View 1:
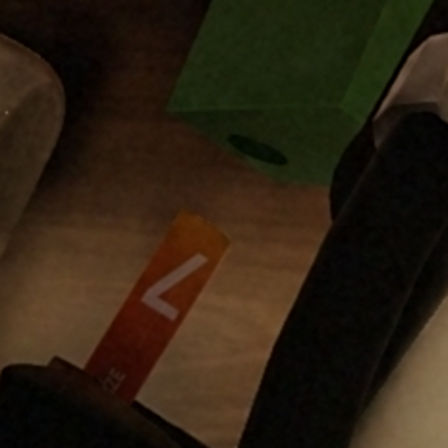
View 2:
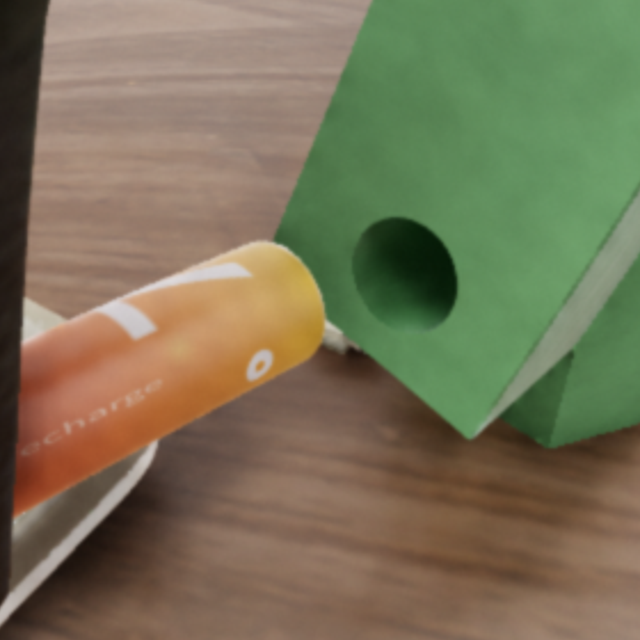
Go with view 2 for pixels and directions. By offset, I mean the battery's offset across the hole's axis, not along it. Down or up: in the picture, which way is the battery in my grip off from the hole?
up

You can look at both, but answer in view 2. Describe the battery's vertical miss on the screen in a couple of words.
Too far up

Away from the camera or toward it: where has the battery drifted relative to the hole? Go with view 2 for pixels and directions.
Away from it

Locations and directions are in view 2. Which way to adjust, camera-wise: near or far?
Near.

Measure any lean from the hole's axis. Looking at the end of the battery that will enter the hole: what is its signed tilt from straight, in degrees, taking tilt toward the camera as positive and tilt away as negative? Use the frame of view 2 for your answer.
9.3°

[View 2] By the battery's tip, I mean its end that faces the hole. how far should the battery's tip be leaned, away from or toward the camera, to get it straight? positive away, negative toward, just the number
+9.3°
